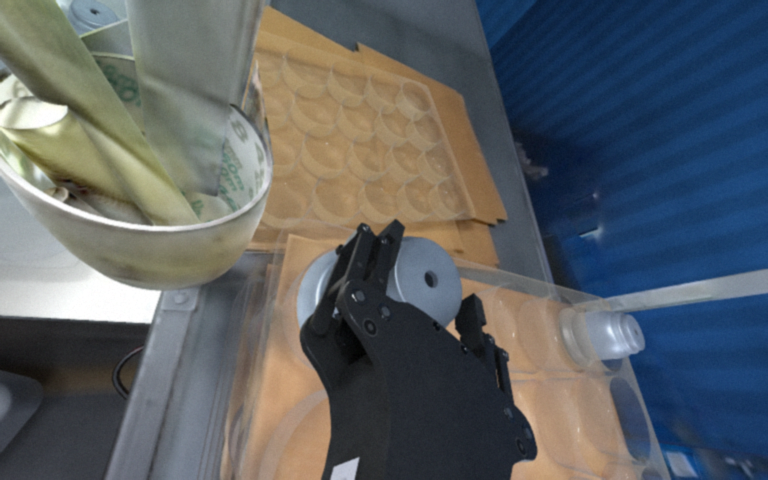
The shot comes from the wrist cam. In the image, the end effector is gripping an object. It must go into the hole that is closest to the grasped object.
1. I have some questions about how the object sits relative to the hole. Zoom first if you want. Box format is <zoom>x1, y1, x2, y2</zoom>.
<zoom>230, 160, 480, 410</zoom>
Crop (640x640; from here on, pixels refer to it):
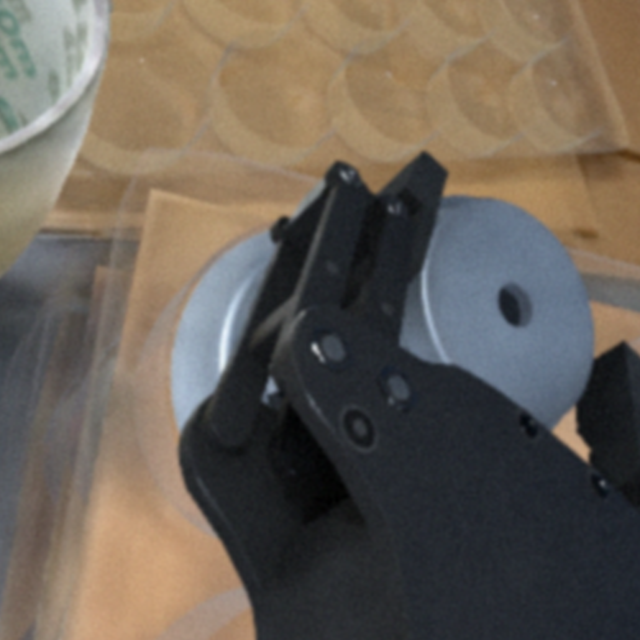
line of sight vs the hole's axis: 31 degrees
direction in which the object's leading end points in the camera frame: [-0.56, 0.36, 0.75]
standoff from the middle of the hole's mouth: 1.7 mm

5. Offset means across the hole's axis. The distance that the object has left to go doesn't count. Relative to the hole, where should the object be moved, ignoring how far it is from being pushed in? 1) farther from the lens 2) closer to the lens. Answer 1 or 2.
1

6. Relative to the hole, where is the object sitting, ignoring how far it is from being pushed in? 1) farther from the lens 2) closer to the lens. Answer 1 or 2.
2
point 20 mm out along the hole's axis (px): (368, 360)
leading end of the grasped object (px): (324, 375)
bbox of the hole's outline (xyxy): [165, 215, 467, 560]

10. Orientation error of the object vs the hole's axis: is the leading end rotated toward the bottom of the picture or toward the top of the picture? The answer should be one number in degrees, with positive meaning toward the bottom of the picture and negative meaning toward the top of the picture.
0
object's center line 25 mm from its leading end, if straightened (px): (368, 359)
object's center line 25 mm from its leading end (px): (369, 358)
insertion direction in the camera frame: [-0.55, 0.36, 0.76]
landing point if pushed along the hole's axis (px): (321, 376)
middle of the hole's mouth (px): (334, 372)
